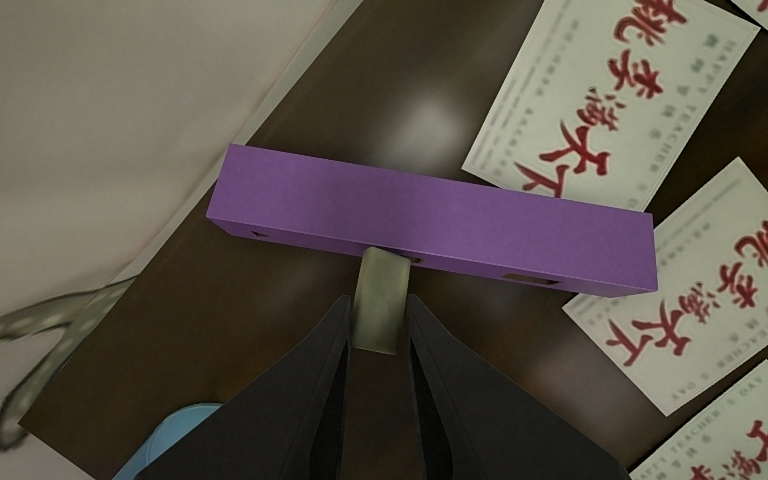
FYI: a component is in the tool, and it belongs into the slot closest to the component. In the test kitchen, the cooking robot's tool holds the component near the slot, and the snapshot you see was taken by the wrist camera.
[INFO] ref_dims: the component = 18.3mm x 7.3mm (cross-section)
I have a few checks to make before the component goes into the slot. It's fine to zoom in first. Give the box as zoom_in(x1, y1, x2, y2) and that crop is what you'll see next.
zoom_in(280, 220, 470, 410)
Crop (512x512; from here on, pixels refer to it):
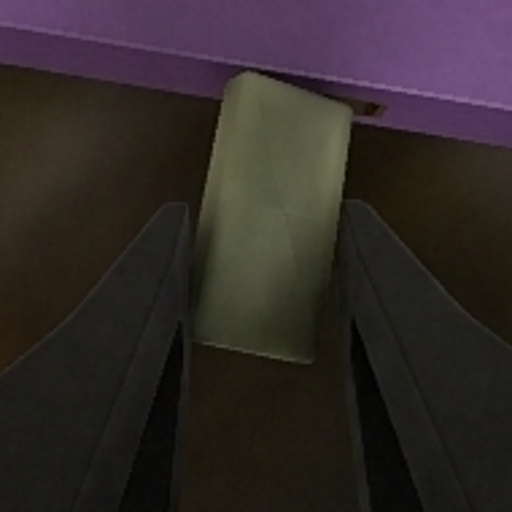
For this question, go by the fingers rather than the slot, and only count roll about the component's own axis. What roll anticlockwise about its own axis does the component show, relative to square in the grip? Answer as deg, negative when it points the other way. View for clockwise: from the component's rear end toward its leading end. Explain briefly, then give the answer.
Across its leading end, its midline runs from (234, 72) to (344, 109)
Square in the fingers, that would run from (228, 81) to (353, 101)
So it's rolled about 27° clockwise
So: -27
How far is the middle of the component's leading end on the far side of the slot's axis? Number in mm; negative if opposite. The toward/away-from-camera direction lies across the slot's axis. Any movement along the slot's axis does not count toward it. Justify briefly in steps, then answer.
Leading end at (291, 91), slot at (311, 100)
Gap along the axis ≈ 1.4 mm
Pushed straight in, it lands at (292, 82)
Its miss has a component of 14.6 px nearer to the camera
Scale that way ≈ 1.61 px/mm
Offset = 14.6 / 1.61 = 9.1 mm
So: -9.1
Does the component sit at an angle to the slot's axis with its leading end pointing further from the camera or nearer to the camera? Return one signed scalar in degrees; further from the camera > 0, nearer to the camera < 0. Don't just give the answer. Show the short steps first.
If it were straight, the component would be seen about 76° from end-on
It's seen about 70° from end-on
Its rear end leans 76 - 70 = 6° nearer to the camera, so its leading end points further from the camera
So: 6
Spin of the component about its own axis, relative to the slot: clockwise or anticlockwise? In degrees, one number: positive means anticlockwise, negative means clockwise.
-24
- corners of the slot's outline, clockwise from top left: (247, 82), (381, 104), (371, 117), (246, 96)
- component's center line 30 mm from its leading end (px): (255, 303)
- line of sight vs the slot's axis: 77°
